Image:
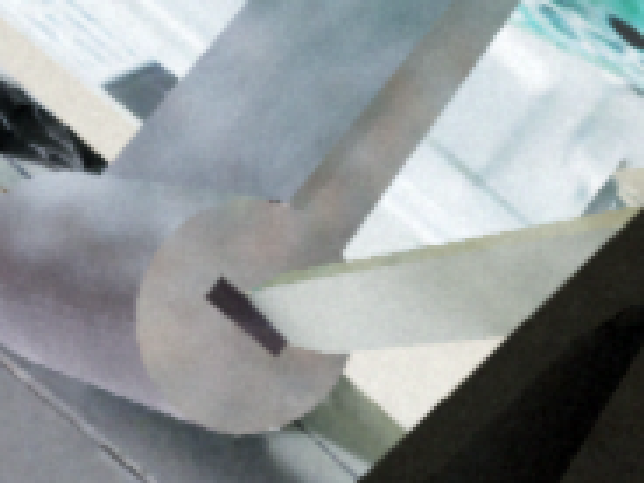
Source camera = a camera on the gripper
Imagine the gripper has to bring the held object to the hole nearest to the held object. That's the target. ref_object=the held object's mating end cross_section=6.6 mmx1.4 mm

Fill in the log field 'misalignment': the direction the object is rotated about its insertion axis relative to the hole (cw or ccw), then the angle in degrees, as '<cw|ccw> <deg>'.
cw 7
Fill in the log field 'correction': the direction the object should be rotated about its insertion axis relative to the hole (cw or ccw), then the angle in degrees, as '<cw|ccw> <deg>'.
ccw 7
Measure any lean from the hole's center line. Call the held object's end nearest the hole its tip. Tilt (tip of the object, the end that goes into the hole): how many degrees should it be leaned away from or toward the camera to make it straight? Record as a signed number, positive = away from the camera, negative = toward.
-4°
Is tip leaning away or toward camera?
away
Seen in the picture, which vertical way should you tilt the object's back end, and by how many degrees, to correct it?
Down, 7°
